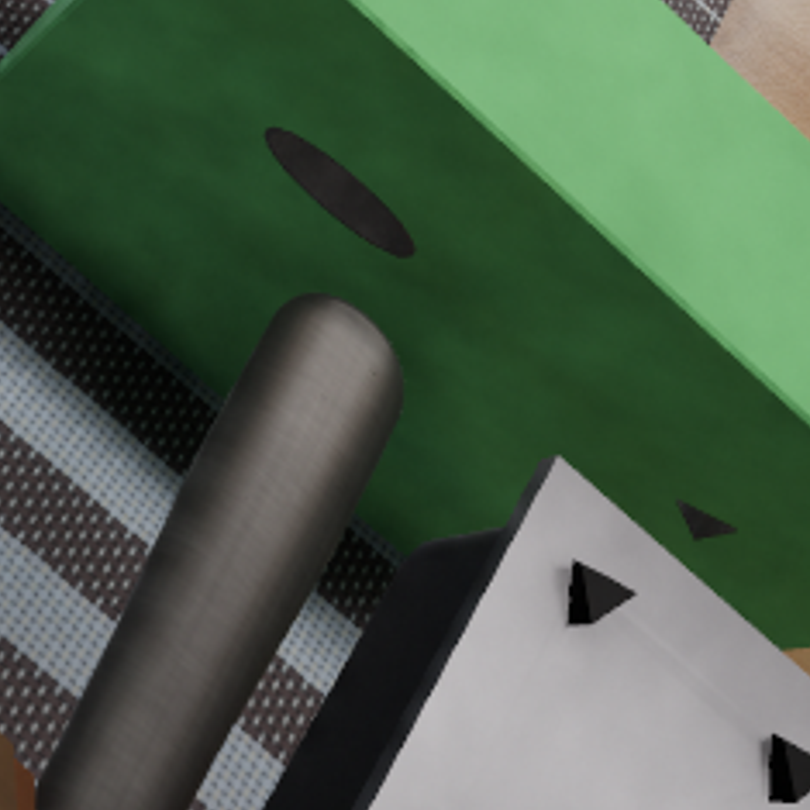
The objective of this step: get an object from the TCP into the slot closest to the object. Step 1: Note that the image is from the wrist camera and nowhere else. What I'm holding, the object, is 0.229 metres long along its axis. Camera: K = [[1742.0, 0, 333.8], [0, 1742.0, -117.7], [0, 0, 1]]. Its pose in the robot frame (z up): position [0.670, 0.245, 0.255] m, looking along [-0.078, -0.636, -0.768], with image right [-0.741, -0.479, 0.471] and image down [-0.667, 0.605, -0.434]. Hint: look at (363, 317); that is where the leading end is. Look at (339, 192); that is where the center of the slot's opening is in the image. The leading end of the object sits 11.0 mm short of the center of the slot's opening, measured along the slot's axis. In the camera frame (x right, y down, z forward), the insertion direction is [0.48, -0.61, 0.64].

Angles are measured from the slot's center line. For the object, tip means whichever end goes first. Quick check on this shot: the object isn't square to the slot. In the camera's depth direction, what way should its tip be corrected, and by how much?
Toward the camera, 10°
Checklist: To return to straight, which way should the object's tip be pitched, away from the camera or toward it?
The tip should be pitched 10° toward the camera.
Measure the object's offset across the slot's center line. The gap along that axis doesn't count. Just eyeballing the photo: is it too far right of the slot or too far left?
It's too far right.
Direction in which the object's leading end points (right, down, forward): [0.39, -0.51, 0.77]
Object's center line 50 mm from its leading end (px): (176, 667)
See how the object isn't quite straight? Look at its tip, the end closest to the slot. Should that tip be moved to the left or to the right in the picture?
Right
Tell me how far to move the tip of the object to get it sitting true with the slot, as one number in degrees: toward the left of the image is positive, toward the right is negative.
-2°
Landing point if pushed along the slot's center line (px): (403, 251)
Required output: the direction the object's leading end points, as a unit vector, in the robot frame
[-0.01, -0.98, -0.18]
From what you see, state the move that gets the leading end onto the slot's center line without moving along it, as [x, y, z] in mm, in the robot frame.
[11.2, 0.0, 0.3]
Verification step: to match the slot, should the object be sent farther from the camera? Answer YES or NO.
NO
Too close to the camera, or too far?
Too far.
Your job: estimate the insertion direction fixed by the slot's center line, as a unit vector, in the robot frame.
[0.00, -1.00, 0.00]
